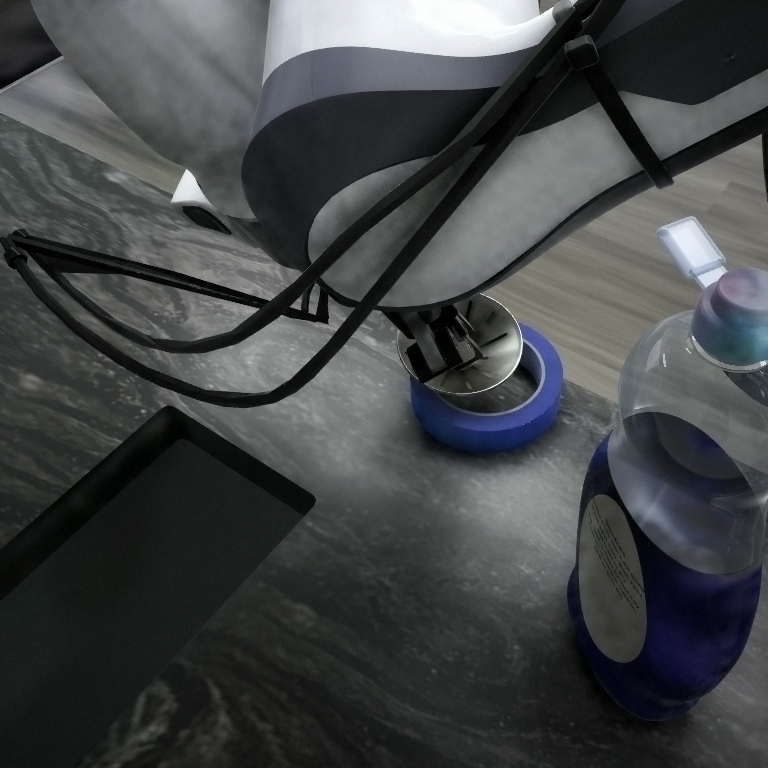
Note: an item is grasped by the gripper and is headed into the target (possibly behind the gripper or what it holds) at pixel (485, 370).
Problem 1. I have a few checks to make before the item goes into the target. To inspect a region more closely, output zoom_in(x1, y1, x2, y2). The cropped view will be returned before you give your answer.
zoom_in(320, 230, 620, 530)
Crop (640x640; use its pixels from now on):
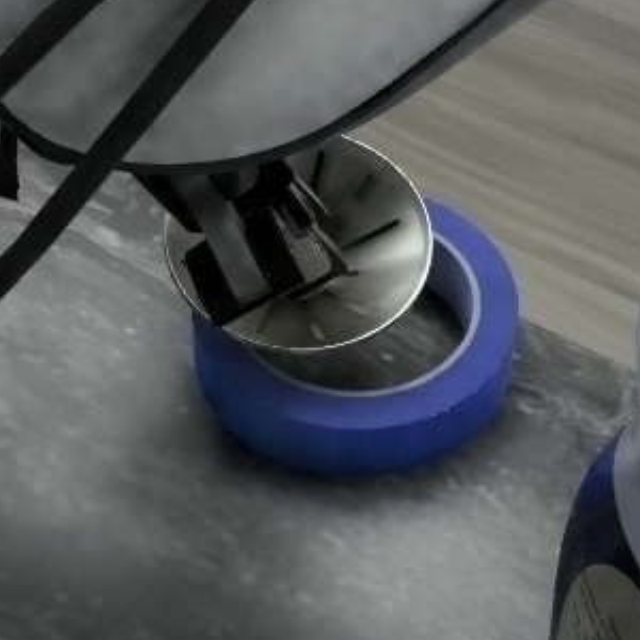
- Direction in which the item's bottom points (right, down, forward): [0.02, 0.52, 0.86]
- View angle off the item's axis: 33°
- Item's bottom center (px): [295, 265]
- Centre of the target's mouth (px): [353, 299]
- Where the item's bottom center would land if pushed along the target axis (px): [295, 285]
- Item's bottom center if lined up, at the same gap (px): [354, 279]
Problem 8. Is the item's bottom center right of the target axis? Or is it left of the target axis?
Left
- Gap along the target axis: 9.5 mm
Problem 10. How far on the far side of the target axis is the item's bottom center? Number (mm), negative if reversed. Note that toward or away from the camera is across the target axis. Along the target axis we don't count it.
5.8
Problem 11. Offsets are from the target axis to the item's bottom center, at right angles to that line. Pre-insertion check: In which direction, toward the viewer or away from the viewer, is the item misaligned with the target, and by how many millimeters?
Away from the viewer, 5.8 mm
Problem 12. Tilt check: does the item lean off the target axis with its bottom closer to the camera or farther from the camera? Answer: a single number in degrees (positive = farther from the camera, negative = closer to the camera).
10
